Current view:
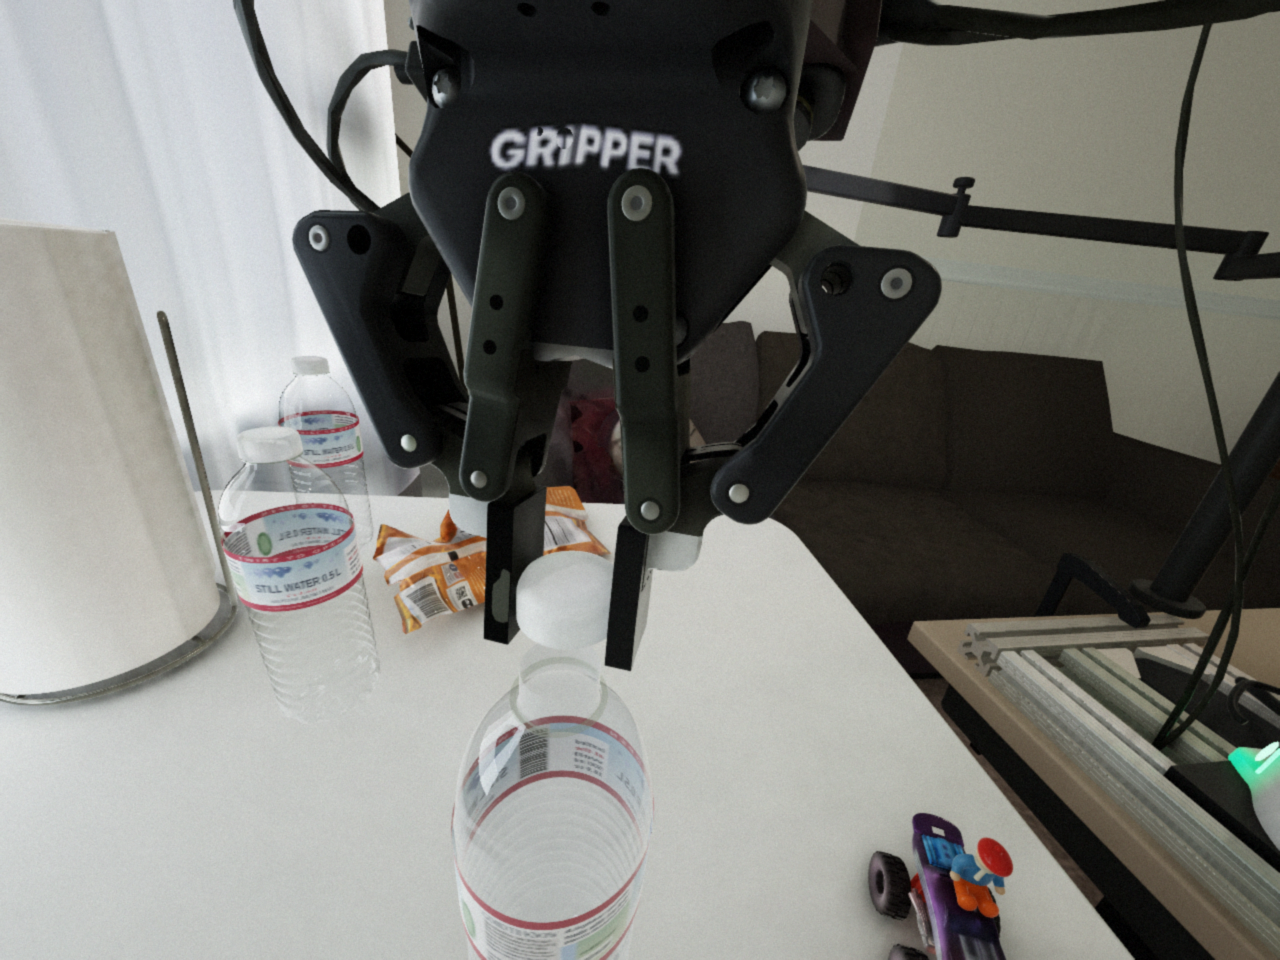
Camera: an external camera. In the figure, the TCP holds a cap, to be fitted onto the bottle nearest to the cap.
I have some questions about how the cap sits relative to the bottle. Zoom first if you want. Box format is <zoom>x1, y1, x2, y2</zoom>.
<zoom>470, 550, 650, 730</zoom>
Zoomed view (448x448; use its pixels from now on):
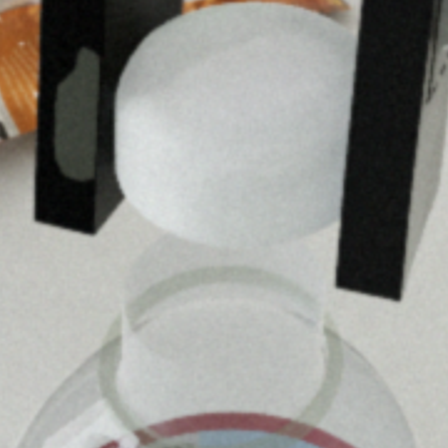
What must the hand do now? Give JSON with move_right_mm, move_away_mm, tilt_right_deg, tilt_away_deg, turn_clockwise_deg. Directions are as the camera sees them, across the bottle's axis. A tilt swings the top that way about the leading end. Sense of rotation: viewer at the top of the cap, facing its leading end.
{"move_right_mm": -1.9, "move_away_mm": -4.0, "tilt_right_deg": 1, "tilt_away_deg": 1, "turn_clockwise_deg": 0}
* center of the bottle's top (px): (226,288)
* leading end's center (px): (249,155)
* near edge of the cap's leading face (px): (246,251)
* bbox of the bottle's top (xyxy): [121, 217, 325, 371]
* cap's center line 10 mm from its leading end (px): (251,80)
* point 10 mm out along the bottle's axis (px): (229,218)
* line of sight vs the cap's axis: 50°
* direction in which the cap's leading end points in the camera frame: [-0.08, 0.91, 0.41]
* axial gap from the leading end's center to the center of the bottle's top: 1.5 cm
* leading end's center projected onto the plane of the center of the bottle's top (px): (244,261)
